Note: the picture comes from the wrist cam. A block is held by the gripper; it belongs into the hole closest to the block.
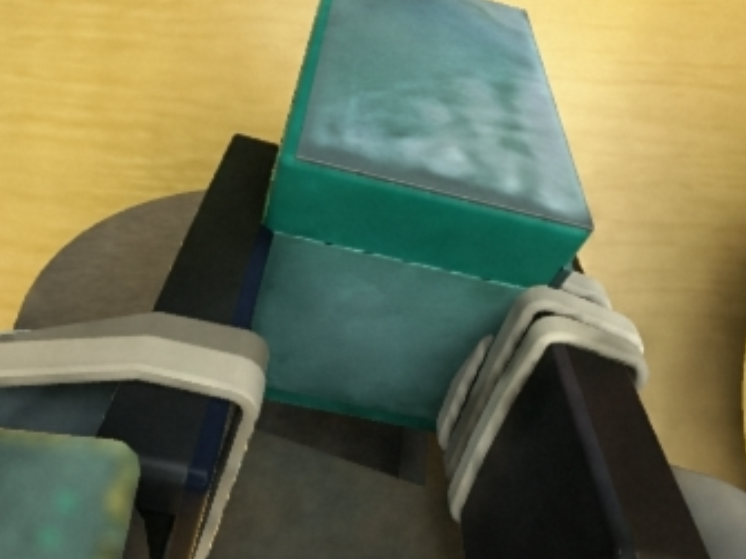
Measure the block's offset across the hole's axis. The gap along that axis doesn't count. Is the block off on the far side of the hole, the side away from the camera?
Yes
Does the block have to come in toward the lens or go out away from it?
in
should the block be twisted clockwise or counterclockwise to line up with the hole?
clockwise
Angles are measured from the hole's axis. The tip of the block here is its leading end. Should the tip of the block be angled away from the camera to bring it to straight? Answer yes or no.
no
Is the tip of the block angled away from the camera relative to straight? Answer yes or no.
yes
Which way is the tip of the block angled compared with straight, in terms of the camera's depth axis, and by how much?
Away from the camera, 16°
